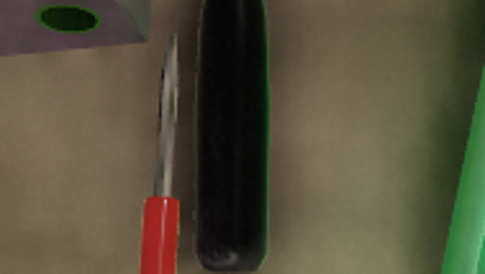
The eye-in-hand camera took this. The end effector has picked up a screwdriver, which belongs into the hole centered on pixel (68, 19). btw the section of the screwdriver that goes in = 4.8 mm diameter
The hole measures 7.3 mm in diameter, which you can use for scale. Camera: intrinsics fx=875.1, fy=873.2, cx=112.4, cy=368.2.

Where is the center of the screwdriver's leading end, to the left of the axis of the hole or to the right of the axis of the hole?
Right
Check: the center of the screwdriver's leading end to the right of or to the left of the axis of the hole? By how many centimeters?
Right, 1.4 cm
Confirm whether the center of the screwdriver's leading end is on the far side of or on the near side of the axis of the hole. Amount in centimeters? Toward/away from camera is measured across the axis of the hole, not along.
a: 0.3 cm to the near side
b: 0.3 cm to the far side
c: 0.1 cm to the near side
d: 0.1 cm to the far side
b
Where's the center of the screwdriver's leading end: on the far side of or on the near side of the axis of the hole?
Far side
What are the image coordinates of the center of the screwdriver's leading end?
x=172, y=36
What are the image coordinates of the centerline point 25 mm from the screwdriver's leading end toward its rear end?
x=160, y=223
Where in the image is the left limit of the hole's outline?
x=39, y=17
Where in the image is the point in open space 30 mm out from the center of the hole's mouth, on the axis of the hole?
x=54, y=251
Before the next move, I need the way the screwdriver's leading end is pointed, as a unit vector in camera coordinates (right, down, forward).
[0.07, -1.00, 0.05]
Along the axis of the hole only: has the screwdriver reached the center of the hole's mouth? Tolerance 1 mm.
Yes
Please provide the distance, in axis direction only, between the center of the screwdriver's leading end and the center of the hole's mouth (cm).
0.0 cm
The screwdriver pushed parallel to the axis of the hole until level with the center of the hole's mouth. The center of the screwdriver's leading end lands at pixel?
x=172, y=35
